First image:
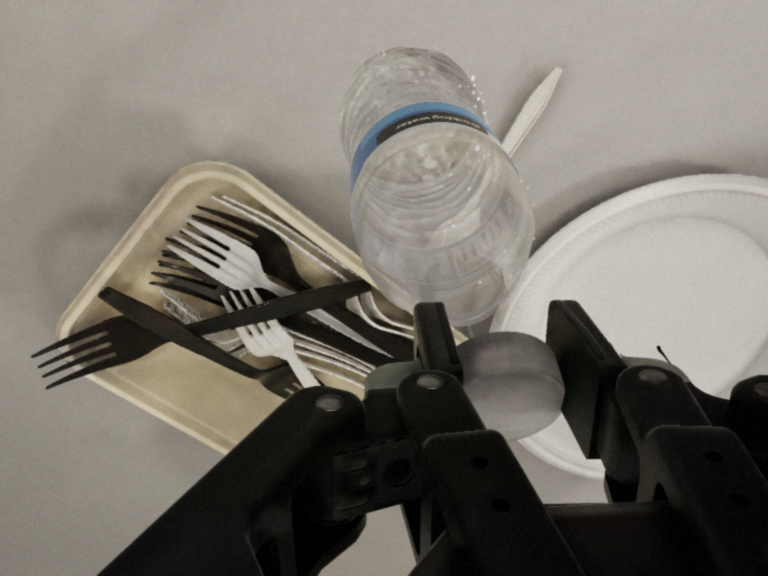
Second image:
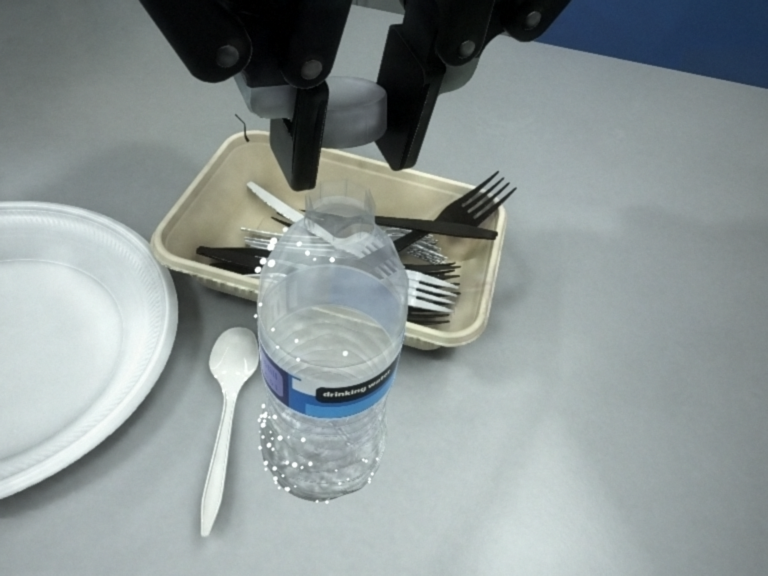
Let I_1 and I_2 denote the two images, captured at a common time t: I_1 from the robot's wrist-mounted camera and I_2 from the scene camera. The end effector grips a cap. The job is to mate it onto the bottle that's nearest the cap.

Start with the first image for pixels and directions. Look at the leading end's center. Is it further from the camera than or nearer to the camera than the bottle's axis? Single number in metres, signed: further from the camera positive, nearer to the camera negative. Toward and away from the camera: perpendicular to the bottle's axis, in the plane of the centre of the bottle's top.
0.0016
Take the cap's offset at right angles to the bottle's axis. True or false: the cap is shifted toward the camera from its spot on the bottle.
False
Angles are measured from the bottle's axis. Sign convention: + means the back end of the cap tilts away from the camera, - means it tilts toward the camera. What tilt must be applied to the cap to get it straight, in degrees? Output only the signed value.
-13
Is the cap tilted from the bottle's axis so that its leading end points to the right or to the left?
right
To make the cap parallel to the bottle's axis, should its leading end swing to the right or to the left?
left
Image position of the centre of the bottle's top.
(467, 306)
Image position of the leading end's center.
(495, 369)
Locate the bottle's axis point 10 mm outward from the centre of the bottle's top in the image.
(473, 326)
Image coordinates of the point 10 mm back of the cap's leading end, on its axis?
(502, 403)
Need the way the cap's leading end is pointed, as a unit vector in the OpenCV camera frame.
[-0.06, -0.70, 0.71]
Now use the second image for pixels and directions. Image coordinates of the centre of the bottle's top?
(341, 200)
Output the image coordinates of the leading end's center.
(338, 130)
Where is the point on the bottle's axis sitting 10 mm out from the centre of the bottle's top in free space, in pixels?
(343, 177)
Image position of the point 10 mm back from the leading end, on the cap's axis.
(336, 97)
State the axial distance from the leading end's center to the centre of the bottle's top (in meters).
0.0279
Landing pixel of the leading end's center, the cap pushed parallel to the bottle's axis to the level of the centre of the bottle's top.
(333, 200)
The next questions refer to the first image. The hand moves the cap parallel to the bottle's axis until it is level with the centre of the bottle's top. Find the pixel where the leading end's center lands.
(475, 309)
